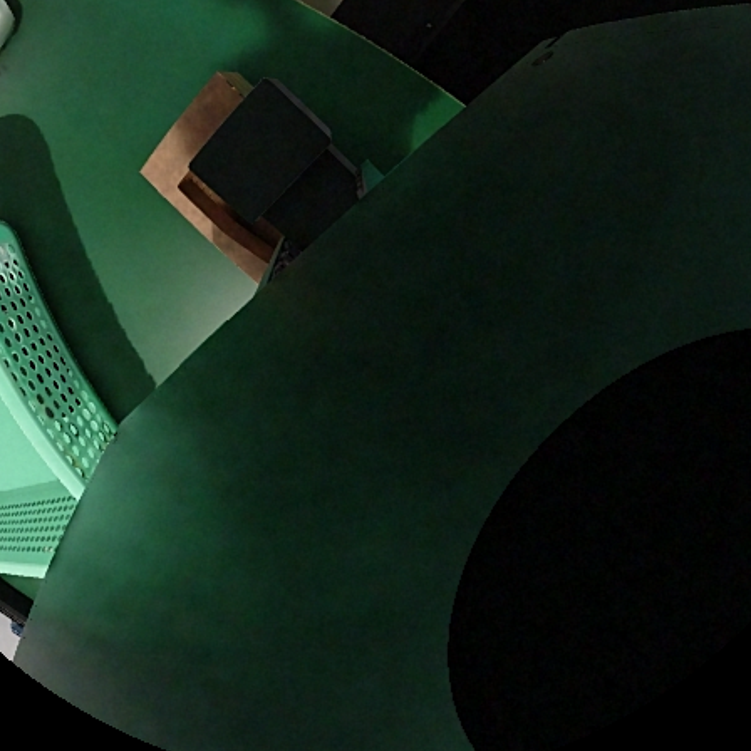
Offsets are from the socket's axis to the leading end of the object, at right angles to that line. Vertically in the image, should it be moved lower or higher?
Lower
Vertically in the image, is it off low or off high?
High
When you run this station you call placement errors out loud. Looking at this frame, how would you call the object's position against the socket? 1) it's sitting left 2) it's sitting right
2
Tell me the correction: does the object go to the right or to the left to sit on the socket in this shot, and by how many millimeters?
To the left, 21.8 millimeters
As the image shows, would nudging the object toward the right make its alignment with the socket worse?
Yes
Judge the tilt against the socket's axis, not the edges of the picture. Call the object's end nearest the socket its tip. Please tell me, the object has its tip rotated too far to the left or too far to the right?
Too far to the left.
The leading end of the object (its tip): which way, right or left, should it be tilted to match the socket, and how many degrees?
Right, 5°
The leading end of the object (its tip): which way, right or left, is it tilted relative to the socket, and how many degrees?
Left, 5°
